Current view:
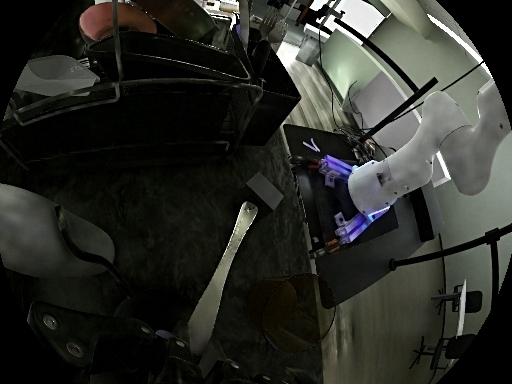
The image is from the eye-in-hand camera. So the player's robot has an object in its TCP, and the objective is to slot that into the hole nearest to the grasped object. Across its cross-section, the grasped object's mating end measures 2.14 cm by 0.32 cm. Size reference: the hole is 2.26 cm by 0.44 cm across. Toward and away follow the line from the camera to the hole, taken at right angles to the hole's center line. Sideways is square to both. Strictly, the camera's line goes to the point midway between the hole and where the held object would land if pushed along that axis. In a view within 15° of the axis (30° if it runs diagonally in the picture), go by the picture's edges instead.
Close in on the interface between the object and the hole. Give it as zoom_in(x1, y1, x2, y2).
zoom_in(190, 160, 290, 260)
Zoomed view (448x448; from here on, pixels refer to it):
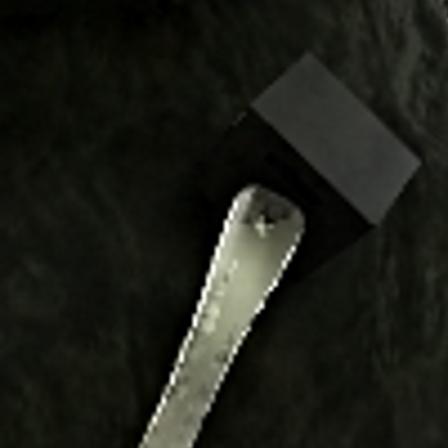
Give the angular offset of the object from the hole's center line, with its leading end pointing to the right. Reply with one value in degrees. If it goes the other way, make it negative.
-11
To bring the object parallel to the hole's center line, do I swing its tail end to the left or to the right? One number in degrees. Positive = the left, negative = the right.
11
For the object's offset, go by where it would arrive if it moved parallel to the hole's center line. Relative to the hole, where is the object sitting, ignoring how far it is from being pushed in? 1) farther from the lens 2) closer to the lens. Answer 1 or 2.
2
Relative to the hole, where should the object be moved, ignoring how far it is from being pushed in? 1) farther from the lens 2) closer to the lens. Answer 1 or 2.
1
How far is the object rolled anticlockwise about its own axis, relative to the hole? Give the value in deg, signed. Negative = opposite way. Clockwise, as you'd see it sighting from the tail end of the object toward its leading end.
11
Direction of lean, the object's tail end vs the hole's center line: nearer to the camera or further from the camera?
nearer
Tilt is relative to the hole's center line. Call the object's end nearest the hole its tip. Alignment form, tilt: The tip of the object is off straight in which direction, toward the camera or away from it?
The tip is off straight by 12° away from the camera.
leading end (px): (276, 196)
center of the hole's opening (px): (293, 180)
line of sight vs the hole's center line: 46°
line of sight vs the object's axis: 37°
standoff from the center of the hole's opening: 12.5 mm
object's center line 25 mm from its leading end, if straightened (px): (231, 247)
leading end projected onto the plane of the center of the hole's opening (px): (296, 173)
